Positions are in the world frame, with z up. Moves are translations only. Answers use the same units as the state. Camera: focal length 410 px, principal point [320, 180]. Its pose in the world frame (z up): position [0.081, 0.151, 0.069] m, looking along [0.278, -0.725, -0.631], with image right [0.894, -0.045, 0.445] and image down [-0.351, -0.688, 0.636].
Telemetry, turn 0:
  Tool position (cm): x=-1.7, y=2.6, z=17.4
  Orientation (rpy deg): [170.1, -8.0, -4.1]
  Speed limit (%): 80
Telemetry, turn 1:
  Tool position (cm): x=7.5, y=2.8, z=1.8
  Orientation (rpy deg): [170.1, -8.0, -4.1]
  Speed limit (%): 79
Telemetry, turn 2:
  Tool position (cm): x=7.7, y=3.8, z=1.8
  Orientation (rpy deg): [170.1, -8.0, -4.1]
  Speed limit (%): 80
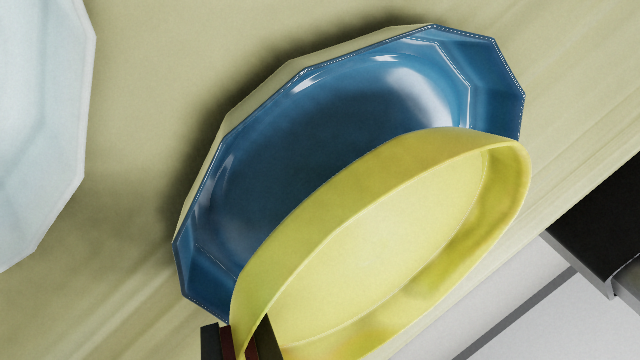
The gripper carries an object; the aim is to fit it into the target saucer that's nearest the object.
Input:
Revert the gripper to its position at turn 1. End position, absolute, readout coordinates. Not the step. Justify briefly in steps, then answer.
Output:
Now at x=7.7, y=3.8, z=1.8
Move by x=-0.2, y=-1.0, z=0.0
x: 7.7 - 0.2 = 7.5
y: 3.8 - 1.0 = 2.8
z: 1.8 + 0.0 = 1.8
Answer: x=7.5, y=2.8, z=1.8
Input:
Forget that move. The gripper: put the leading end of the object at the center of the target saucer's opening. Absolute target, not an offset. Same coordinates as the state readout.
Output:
x=8.7, y=3.6, z=0.4
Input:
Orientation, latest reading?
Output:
[170.1, -8.0, -4.1]
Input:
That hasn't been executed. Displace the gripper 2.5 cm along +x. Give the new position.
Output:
x=10.2, y=3.8, z=1.8
